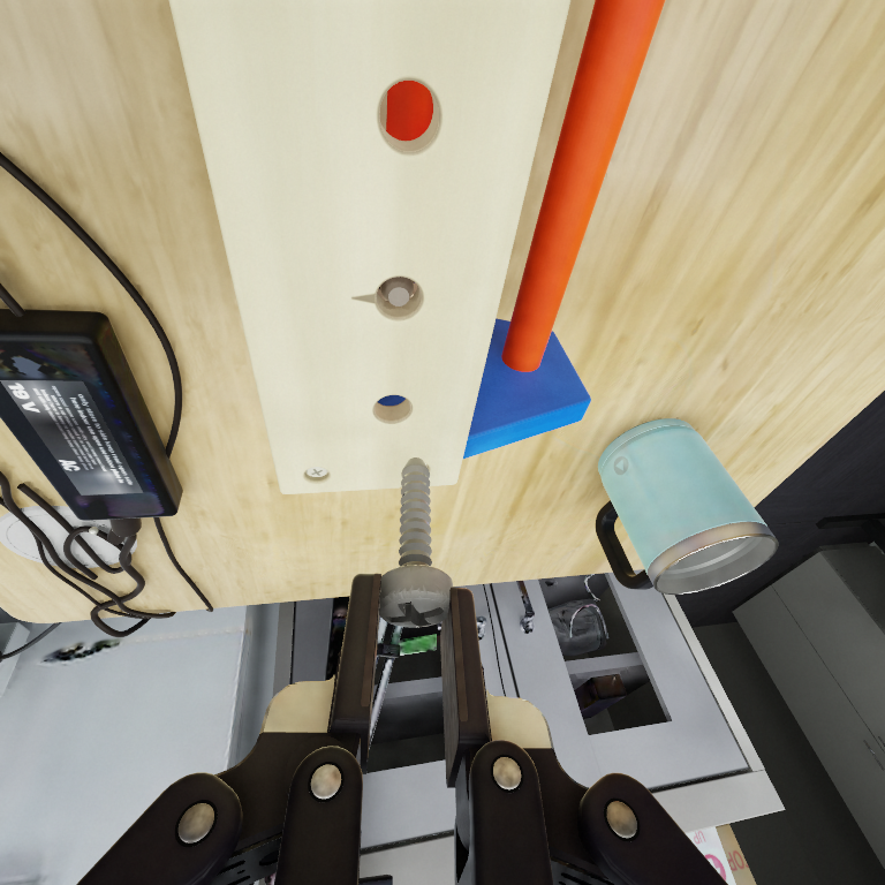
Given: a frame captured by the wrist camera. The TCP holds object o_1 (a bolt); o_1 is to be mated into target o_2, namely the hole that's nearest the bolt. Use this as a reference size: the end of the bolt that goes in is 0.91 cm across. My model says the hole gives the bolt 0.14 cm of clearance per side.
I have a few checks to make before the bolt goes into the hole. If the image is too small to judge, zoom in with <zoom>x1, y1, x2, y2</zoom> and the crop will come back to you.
<zoom>350, 380, 560, 590</zoom>
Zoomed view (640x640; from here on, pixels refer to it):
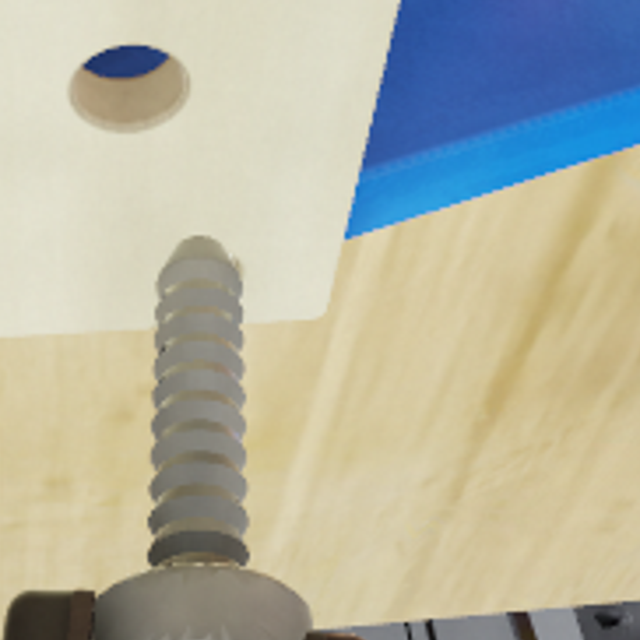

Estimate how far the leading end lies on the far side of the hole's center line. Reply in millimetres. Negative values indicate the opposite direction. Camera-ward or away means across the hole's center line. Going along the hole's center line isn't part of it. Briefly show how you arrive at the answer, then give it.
Leading end at [199, 253], hole at [129, 90]
Gap along the axis ≈ 15.5 mm
Pushed straight in, it lands at [182, 148]
Its miss has a component of 64.9 px away from the camera
Scale that way ≈ 6.4 px/mm
Offset = 64.9 / 6.4 = 10.1 mm
Answer: 10.1

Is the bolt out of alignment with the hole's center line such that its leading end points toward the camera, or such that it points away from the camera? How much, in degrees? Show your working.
If it were straight, the bolt would be seen about 51° from end-on
It's seen about 49° from end-on
Its tail end leans 51 - 49 = 2° toward the camera, so its leading end points away from the camera
Answer: Away, 2°

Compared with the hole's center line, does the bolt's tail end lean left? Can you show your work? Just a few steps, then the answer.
Leading end at [199, 253]
30 mm back along its center line: [198, 500]
If it were straight, that would be at [239, 502]
The difference has a component of 40.5 px left
At about 10.94 px/mm, that's 40.5 / 10.94 = 3.7 mm
Its tail end leans asin(3.7 / 30) = 7° that way, so its leading end points right
Answer: Yes

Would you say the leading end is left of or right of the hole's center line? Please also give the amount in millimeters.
Right, 4.8 mm
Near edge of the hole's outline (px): [122, 48]
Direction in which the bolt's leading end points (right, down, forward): [-0.04, -0.72, 0.69]
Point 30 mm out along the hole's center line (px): [158, 311]
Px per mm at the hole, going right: 9.3
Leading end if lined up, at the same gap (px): [143, 196]
